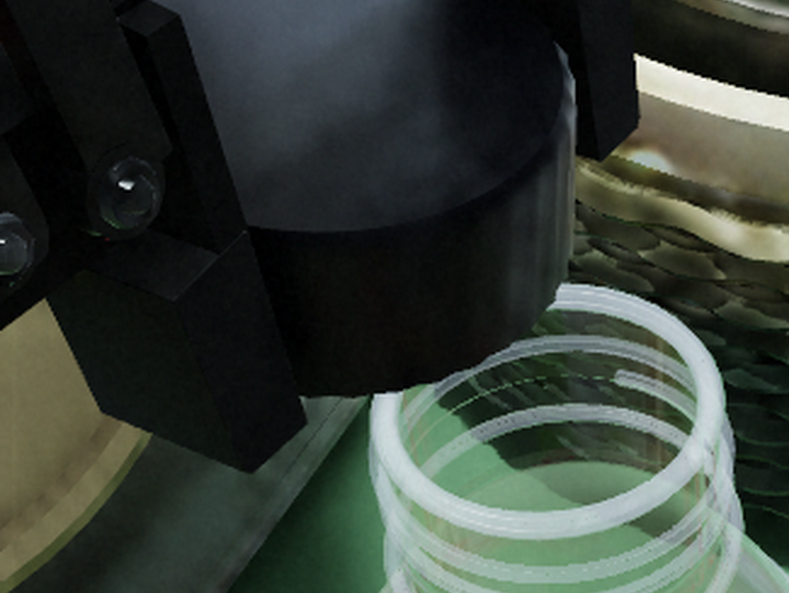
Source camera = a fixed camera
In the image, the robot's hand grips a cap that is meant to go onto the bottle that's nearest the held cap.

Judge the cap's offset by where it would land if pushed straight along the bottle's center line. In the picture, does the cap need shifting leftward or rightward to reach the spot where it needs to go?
It needs shifting rightward.
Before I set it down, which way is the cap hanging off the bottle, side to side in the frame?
Left
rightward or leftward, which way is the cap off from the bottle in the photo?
leftward
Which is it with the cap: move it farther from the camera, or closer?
Move it closer to the camera, 8 mm.
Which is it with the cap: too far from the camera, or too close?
Too far from the camera, 8 mm.
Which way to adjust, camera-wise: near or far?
Near.
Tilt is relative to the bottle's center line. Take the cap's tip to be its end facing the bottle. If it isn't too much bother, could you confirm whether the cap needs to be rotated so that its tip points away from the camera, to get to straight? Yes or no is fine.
No
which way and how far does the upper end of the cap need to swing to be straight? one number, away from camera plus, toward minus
+4.0°
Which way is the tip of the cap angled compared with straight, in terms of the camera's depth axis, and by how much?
Away from the camera, 4.0°
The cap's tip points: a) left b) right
a
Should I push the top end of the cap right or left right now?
Left
